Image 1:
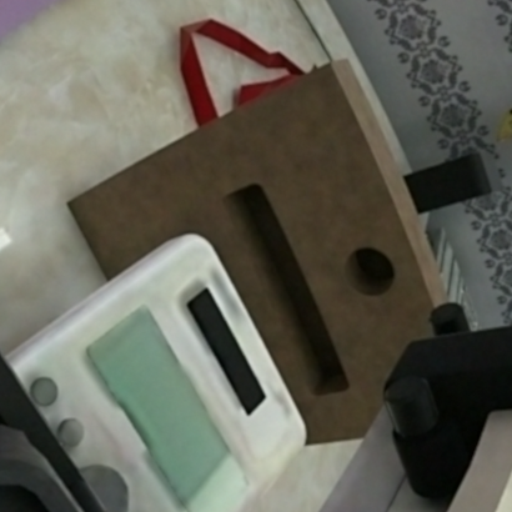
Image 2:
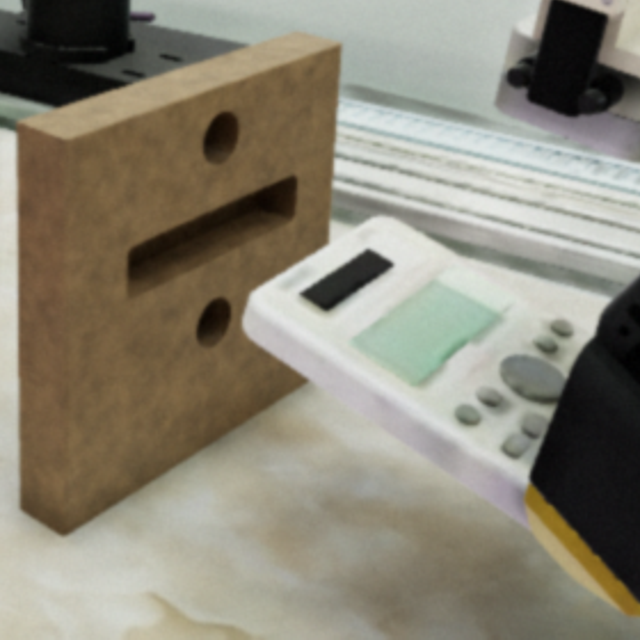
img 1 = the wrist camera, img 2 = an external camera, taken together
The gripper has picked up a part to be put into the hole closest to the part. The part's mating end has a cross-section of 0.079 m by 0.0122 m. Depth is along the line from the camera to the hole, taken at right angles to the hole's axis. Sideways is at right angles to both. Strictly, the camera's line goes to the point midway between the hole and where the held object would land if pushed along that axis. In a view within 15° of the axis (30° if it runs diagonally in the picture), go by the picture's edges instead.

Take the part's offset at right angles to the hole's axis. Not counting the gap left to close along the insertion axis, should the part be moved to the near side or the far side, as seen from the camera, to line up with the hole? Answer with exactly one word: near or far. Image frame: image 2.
far
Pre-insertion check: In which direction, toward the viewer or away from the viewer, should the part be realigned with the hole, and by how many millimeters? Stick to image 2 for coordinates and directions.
Away from the viewer, 1.6 mm
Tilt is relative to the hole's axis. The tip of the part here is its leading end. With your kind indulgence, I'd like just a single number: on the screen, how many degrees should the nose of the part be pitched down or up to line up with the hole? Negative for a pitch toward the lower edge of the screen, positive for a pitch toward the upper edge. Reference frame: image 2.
-10°
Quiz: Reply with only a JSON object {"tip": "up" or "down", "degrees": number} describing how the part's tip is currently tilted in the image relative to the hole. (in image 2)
{"tip": "up", "degrees": 10}
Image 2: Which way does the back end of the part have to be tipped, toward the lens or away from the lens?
Toward the lens
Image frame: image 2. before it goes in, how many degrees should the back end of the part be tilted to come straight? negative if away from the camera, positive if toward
+10°
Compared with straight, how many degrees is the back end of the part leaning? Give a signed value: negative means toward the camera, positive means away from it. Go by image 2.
+10°
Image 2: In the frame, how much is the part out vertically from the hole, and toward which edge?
1.5 mm, toward the top edge
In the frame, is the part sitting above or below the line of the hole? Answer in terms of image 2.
Above
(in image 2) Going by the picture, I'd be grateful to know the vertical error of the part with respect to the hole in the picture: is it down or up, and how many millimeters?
Up, 1.5 mm
